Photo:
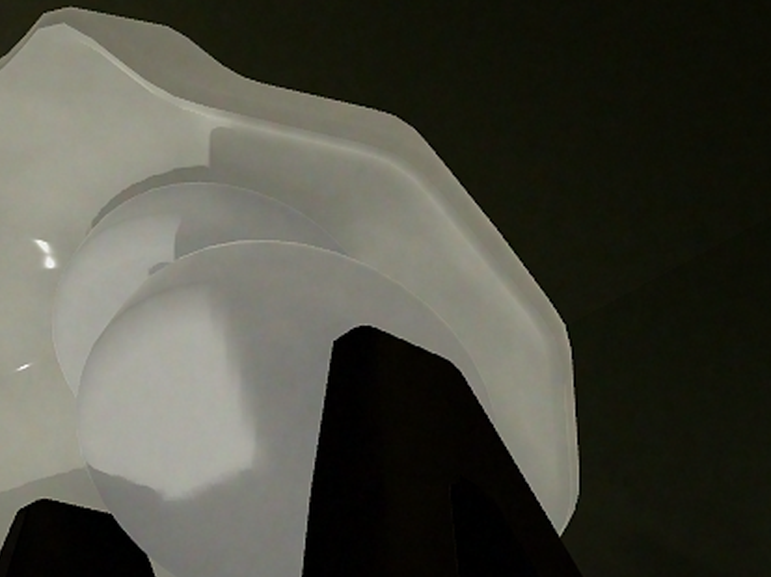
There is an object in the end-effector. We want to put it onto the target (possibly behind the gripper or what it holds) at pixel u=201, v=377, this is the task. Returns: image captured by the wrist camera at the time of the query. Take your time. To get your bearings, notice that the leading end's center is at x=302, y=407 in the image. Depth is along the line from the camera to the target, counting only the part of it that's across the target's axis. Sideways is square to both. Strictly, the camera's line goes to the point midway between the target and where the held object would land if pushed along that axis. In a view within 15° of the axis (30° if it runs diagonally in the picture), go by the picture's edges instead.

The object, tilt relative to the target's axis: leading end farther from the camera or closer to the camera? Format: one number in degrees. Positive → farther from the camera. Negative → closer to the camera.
1
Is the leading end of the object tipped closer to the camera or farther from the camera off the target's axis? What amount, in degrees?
Farther, 1°
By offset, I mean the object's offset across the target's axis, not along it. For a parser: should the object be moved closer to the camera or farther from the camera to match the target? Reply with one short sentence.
It should be moved farther from the camera.
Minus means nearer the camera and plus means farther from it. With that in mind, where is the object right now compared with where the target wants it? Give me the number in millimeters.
-19.4 mm
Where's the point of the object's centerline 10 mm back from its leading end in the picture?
x=273, y=464
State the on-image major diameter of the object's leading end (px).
395 px
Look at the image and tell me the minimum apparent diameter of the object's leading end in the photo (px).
299 px
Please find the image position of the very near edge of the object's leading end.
x=383, y=263
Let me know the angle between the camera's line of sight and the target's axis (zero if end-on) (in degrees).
43°
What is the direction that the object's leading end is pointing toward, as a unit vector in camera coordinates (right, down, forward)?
[0.29, -0.60, 0.74]
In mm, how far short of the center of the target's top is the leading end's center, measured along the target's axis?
18.1 mm
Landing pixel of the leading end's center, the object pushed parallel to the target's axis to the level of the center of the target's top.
x=344, y=314
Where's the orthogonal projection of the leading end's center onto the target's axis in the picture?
x=150, y=468
